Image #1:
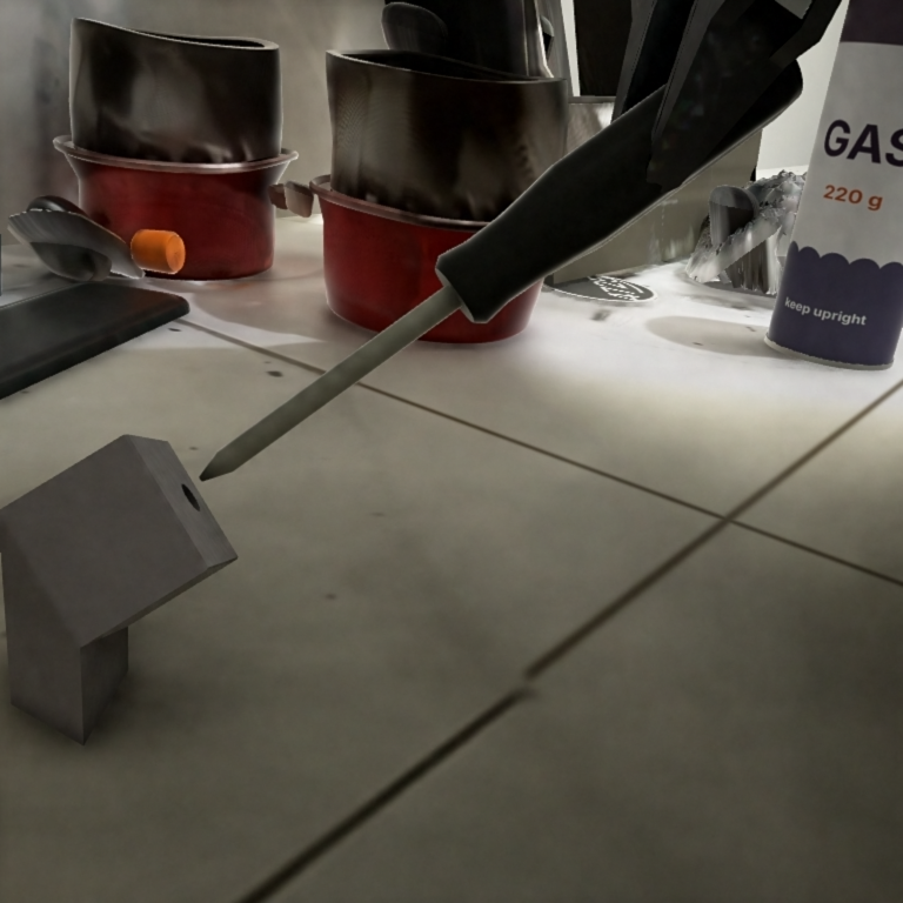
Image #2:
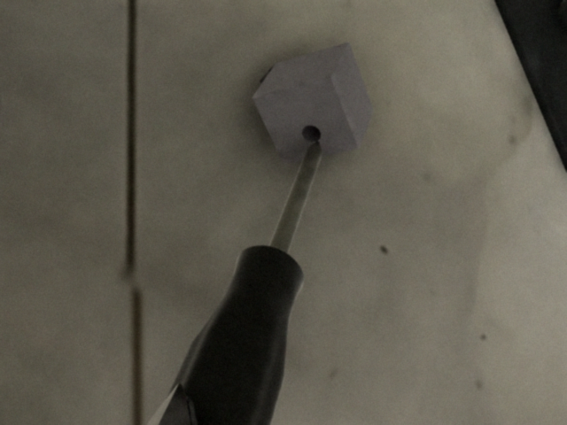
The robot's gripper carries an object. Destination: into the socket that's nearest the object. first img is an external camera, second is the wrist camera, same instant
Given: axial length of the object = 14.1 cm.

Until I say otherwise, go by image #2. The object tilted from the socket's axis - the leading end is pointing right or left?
Left

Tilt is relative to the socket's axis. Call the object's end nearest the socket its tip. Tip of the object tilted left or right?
Left

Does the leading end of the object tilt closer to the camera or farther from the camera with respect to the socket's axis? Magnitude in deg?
4° farther

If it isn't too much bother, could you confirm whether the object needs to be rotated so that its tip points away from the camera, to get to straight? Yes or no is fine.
No

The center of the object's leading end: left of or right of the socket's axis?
Right
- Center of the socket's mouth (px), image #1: (190, 497)
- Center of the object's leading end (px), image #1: (200, 479)
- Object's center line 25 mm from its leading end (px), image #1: (304, 404)
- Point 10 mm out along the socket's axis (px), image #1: (235, 470)
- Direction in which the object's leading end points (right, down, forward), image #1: [-0.81, 0.59, -0.01]
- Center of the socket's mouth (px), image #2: (311, 133)
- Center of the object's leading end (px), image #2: (317, 142)
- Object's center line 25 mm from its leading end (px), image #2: (302, 185)
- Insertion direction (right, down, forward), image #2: [0.28, -0.61, 0.74]
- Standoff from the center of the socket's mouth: 3.0 mm
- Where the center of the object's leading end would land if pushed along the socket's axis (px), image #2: (320, 137)
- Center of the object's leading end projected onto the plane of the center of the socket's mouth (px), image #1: (187, 487)

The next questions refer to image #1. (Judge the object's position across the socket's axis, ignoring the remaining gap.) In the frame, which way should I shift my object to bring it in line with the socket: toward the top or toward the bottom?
bottom

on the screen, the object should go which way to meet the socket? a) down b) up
a
